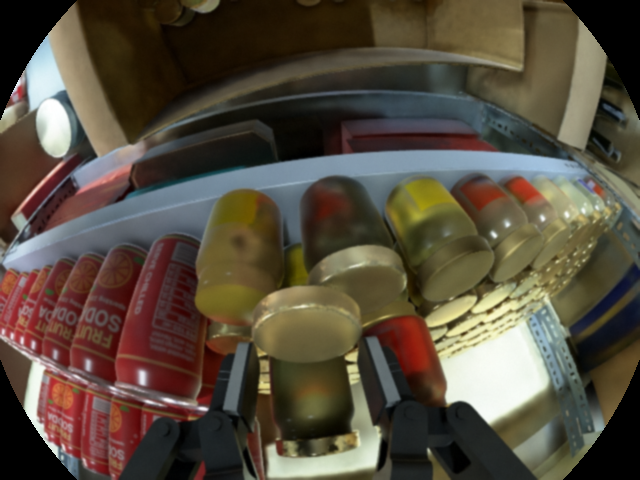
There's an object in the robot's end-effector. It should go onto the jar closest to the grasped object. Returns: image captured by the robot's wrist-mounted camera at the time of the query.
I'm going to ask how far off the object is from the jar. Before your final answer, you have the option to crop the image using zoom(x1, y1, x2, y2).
zoom(140, 110, 460, 430)
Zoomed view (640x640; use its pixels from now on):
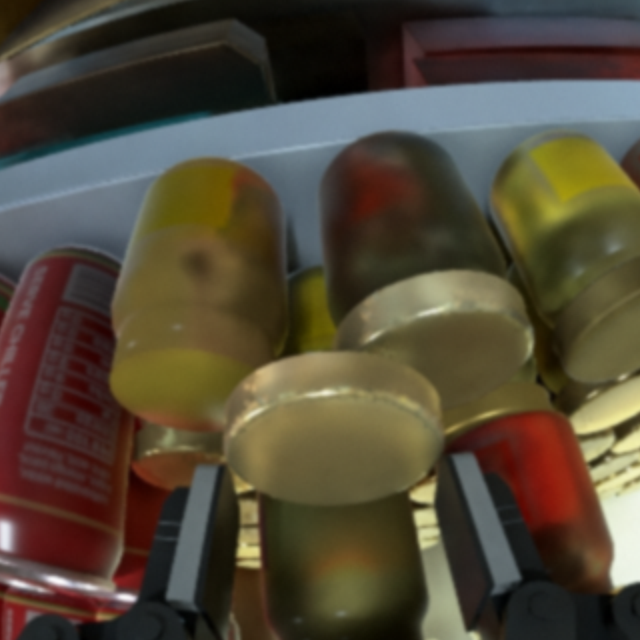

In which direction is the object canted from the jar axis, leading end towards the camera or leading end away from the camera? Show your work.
If it were straight, the object would be seen about 65° from end-on
It's seen about 55° from end-on
Its rear end leans 65 - 55 = 10° towards the camera, so its leading end points away from the camera
=> Away

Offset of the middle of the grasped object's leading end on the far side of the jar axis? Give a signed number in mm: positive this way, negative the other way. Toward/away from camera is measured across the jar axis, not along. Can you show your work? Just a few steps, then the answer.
Leading end at (333, 423), jar at (192, 397)
Gap along the axis ≈ 10.3 mm
Pushed straight on, it lands at (328, 386)
Its miss has a component of 11.8 px towards the camera
Scale that way ≈ 1.94 px/mm
Offset = 11.8 / 1.94 = 6.1 mm
=> -6.1

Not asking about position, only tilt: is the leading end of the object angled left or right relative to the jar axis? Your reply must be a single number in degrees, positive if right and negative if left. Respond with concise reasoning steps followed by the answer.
Leading end at (333, 423)
10 mm back along its center line: (335, 459)
If it were straight, that would be at (337, 462)
The difference has a component of 3.4 px left
At about 4.43 px/mm, that's 3.4 / 4.43 = 0.8 mm
Its rear end leans asin(0.8 / 10) = 5° that way, so its leading end points right
=> 5

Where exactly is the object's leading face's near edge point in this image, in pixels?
(348, 349)

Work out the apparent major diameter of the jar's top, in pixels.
168 px

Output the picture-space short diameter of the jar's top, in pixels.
81 px

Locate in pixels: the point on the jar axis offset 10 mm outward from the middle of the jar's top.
(190, 432)

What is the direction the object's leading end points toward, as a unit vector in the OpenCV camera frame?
[-0.08, -0.57, 0.81]

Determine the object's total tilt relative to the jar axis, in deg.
10°
